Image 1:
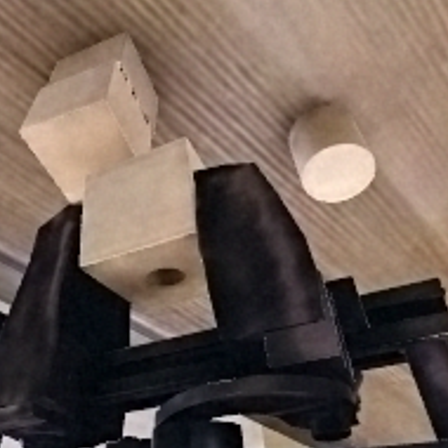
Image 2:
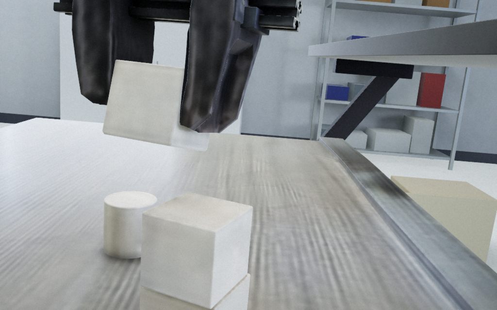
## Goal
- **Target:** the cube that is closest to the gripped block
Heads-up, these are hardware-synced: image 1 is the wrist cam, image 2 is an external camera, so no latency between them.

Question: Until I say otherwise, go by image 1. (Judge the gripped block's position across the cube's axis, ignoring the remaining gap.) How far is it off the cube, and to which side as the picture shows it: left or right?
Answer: 22.2 mm to the right
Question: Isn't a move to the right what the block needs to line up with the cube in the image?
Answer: No
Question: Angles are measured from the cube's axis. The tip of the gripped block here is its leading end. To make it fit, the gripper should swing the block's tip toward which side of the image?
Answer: Right
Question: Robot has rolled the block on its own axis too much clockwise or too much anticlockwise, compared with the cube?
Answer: anticlockwise
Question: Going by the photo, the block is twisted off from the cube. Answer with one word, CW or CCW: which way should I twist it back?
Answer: CW
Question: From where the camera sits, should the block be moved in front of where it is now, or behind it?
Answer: behind
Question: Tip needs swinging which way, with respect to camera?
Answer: Away from the camera.
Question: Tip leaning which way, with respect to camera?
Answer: Toward the camera.
